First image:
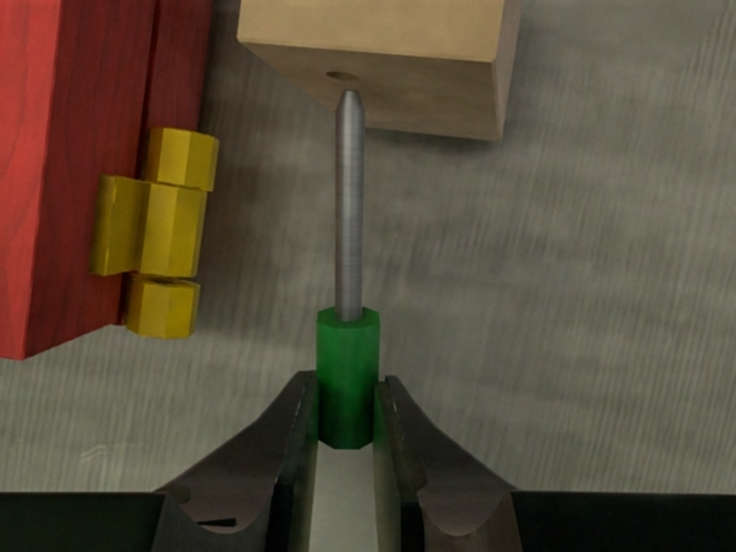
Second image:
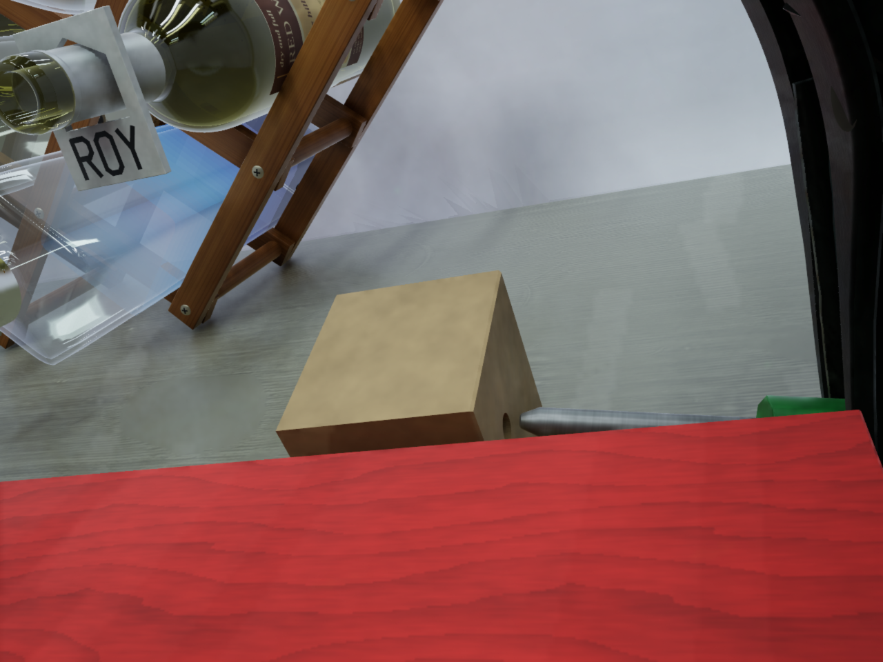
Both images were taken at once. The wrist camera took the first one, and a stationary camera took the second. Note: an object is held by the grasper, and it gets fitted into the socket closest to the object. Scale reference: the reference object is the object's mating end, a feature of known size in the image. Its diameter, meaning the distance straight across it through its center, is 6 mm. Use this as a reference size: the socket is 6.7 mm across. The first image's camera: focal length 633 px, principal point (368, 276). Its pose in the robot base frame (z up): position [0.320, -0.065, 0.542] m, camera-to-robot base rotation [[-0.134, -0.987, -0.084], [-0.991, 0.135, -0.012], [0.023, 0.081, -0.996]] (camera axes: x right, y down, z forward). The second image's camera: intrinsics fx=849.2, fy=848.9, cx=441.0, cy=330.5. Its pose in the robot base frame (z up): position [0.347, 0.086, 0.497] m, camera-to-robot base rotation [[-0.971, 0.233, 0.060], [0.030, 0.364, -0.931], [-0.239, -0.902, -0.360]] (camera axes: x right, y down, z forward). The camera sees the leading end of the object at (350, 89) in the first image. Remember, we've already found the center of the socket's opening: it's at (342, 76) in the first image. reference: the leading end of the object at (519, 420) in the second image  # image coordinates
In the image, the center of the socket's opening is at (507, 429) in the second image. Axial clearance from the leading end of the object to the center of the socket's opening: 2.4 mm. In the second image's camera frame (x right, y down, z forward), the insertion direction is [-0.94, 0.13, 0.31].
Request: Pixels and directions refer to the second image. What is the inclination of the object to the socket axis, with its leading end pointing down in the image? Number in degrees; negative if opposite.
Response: -8.3
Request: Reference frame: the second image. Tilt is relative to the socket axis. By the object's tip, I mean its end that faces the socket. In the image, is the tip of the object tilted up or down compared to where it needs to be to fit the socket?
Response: up
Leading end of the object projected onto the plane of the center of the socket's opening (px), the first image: (352, 76)
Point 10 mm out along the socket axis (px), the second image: (555, 424)
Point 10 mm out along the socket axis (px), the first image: (335, 126)
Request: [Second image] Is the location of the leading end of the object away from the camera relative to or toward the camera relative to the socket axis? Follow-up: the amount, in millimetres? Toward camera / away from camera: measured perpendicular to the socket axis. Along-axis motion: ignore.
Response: Away, 1.4 mm
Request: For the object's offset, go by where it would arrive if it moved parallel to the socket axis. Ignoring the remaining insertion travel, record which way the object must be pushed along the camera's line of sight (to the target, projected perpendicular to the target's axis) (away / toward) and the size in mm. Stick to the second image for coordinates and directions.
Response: Toward, 1.4 mm
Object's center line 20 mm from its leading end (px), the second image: (619, 425)
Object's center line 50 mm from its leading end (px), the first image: (348, 323)
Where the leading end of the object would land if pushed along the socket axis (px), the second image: (508, 421)
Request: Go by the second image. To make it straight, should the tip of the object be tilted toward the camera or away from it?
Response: The tip should be tilted 12.9° away from the camera.
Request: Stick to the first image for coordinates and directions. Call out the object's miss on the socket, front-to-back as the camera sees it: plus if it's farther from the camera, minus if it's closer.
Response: -0.6 mm
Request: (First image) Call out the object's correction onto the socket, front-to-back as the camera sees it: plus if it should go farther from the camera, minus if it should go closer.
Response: +0.6 mm
